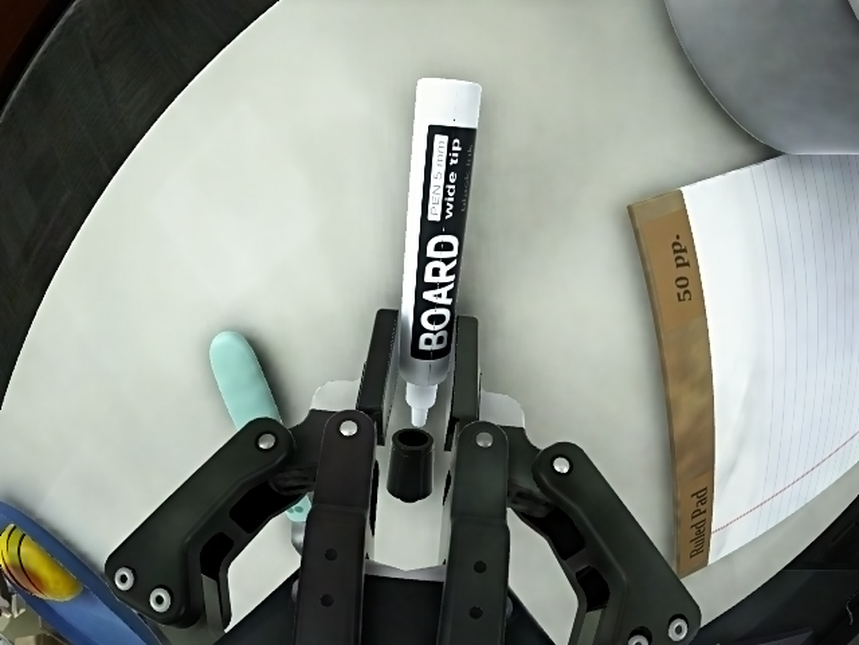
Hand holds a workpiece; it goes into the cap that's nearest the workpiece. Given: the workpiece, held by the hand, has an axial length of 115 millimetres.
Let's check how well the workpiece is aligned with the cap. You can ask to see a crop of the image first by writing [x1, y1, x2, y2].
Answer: [320, 350, 480, 510]
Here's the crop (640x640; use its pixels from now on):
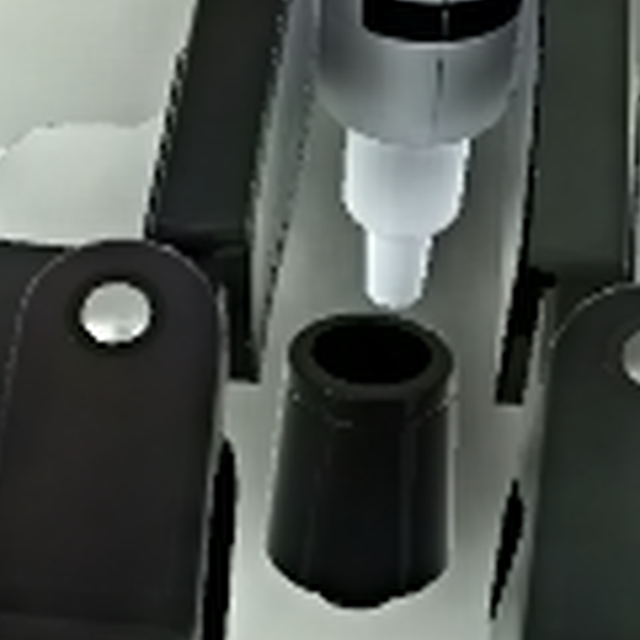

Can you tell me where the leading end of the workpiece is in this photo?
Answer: (393, 296)

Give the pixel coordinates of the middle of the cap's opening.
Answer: (371, 353)

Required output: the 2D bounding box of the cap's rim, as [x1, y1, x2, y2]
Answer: [311, 322, 430, 386]

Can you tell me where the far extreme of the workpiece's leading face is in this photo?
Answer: (394, 277)

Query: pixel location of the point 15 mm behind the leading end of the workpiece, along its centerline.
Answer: (404, 173)

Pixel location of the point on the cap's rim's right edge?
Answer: (431, 357)

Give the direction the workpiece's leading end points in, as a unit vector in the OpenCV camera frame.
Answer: [-0.08, 0.87, 0.48]

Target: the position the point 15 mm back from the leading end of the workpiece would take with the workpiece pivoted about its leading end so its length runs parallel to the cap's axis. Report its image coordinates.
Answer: (404, 153)

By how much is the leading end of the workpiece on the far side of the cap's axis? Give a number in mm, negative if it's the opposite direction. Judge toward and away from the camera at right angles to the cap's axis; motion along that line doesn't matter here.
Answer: 6

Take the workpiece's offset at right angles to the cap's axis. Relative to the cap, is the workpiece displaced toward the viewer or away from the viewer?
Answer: Away from the viewer

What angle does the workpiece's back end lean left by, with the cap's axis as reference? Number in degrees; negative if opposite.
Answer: -1

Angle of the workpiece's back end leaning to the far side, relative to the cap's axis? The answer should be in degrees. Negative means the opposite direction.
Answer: -13

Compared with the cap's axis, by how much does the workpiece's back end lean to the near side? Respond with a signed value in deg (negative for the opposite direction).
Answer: 13
